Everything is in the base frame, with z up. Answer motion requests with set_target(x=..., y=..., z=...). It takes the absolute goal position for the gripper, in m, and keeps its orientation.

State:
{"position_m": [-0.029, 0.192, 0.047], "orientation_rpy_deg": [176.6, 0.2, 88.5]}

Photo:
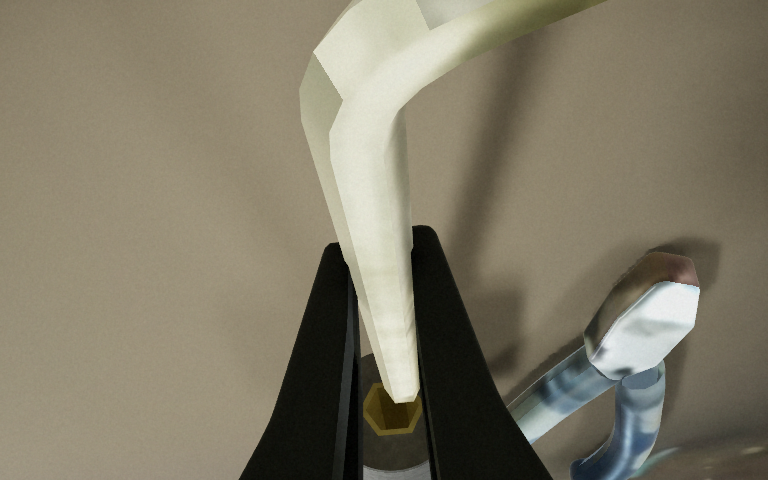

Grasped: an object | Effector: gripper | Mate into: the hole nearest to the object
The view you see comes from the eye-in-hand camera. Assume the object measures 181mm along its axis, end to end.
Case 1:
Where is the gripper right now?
[-0.029, 0.192, 0.047]

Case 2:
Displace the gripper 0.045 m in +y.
set_target(x=-0.029, y=0.237, z=0.047)
